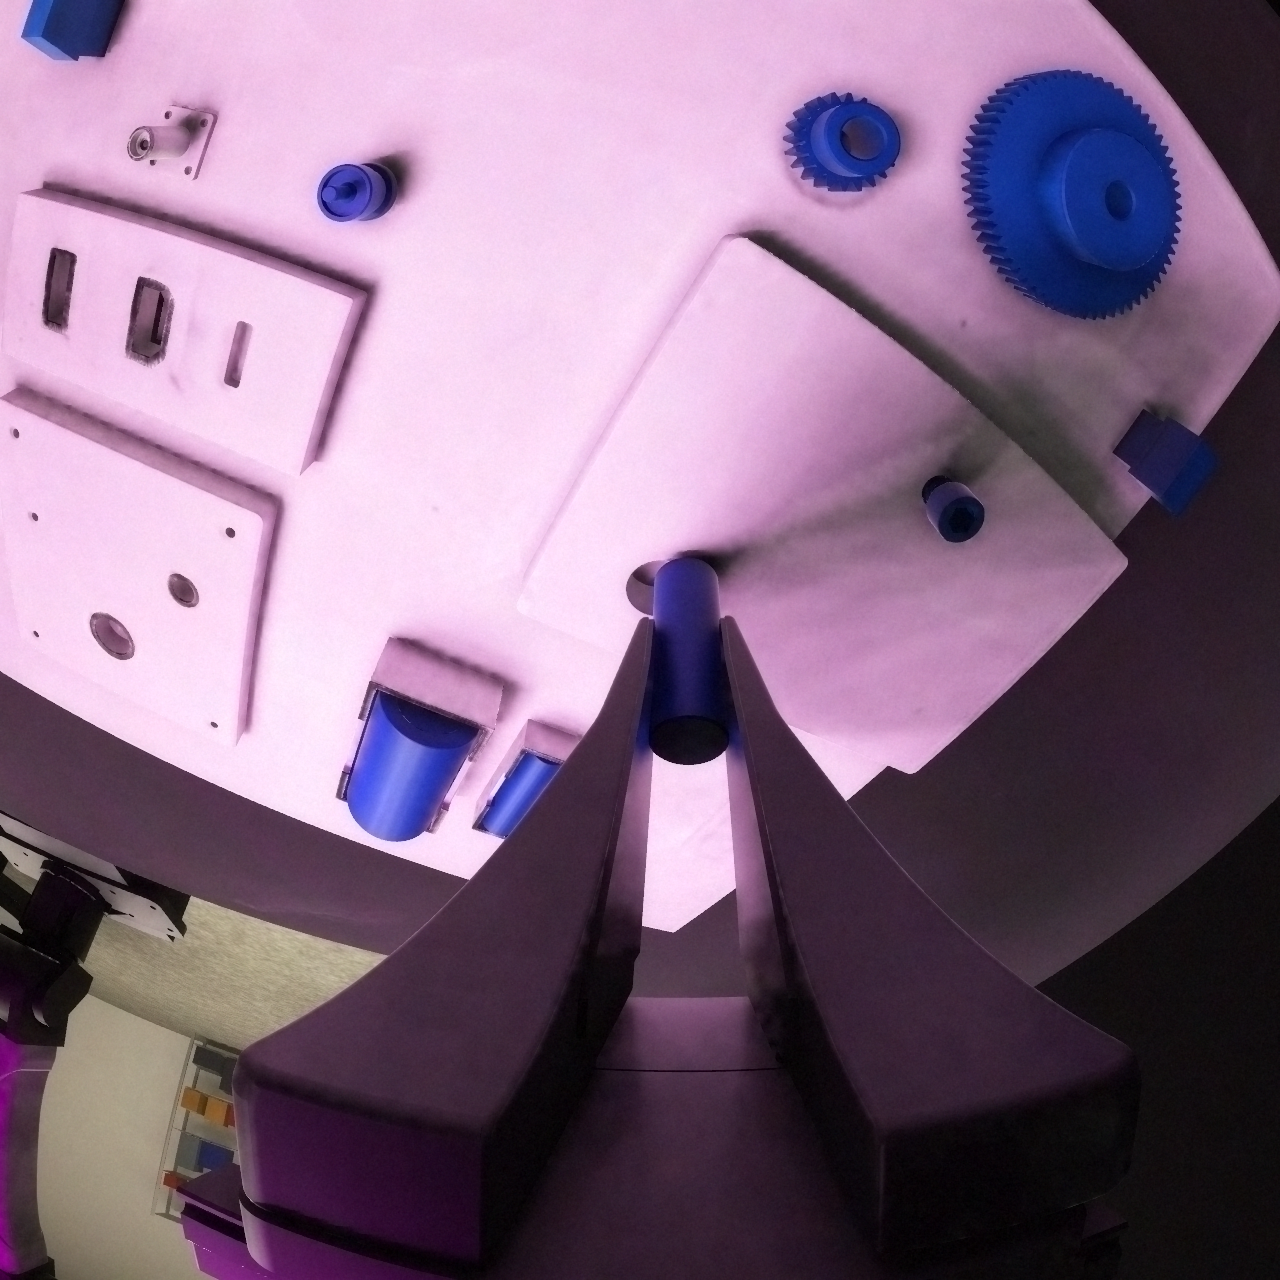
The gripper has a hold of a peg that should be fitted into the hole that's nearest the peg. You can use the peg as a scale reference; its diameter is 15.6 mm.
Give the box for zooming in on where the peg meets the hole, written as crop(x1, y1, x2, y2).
crop(490, 450, 840, 800)
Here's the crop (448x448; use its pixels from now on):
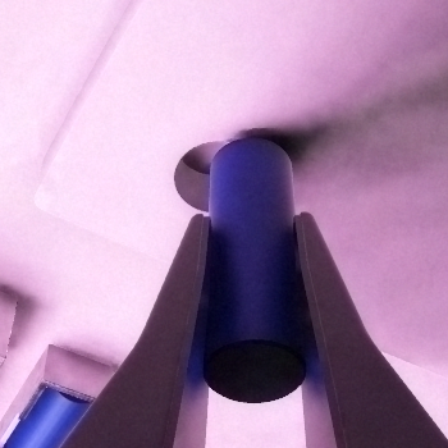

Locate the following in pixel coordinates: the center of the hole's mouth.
(217, 178)

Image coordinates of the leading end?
(251, 168)

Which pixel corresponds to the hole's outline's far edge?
(221, 212)

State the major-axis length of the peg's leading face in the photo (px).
81 px

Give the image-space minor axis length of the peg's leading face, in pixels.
63 px

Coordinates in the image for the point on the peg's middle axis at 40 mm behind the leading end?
(254, 329)

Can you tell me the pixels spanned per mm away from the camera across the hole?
4.2

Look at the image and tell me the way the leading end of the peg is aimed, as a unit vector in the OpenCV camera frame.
[0.04, -0.69, 0.72]

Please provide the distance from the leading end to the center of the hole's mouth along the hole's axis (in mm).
2.7 mm

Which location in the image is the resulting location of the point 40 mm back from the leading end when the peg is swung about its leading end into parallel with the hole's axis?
(268, 314)

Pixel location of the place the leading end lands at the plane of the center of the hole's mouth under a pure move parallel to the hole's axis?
(250, 161)

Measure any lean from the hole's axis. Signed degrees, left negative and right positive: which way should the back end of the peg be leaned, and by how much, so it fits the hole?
+3°

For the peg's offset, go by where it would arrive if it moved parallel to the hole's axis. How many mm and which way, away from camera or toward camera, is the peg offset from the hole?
3.3 mm toward the camera.

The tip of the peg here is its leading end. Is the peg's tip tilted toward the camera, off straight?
Yes.

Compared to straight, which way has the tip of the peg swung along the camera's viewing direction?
Toward the camera
